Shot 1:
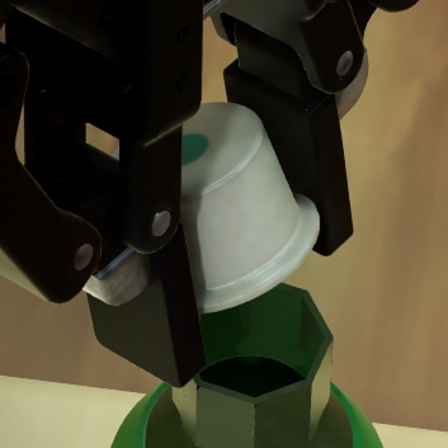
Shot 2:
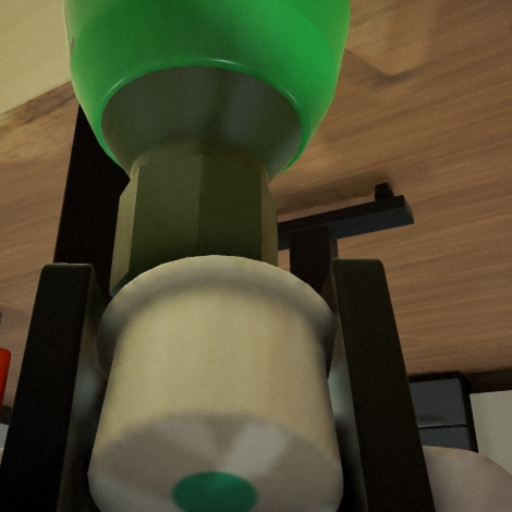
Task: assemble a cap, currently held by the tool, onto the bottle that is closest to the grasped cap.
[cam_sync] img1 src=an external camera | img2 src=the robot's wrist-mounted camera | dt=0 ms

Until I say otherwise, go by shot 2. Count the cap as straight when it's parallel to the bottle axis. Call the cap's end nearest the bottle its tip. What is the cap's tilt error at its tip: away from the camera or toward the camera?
The tip is off by 27° away from the camera.

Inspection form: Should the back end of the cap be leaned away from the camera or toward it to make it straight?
The back end should be leaned 27° away from the camera.

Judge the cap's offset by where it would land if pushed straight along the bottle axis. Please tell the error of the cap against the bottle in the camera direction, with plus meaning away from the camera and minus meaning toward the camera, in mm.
-10.4 mm

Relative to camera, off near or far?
Near

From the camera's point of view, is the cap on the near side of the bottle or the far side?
The near side.

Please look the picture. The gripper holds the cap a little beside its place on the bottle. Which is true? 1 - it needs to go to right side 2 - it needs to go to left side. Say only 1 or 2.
2

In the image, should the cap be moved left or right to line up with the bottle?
Left
